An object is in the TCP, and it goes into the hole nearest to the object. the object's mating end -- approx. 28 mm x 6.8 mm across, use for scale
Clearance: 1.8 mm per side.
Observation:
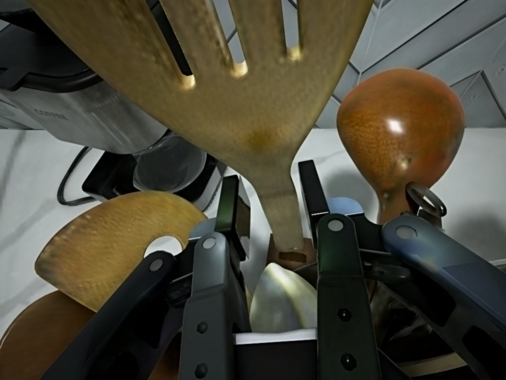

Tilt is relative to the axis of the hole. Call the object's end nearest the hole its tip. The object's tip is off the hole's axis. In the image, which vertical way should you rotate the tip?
Down
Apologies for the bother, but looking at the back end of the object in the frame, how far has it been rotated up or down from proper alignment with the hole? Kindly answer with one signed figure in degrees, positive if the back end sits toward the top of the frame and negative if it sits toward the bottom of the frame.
-5°
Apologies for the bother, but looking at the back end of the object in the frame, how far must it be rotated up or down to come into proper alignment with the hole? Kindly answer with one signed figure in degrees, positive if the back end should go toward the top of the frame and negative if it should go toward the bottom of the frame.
+5°
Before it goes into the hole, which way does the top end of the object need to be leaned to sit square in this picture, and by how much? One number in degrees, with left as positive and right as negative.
-5°
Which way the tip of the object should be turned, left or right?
It should be turned to the left.
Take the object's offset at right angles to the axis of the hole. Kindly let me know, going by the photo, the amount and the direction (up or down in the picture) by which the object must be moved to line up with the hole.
Down, 4.5 mm
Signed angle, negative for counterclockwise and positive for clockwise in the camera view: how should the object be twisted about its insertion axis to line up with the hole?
14°
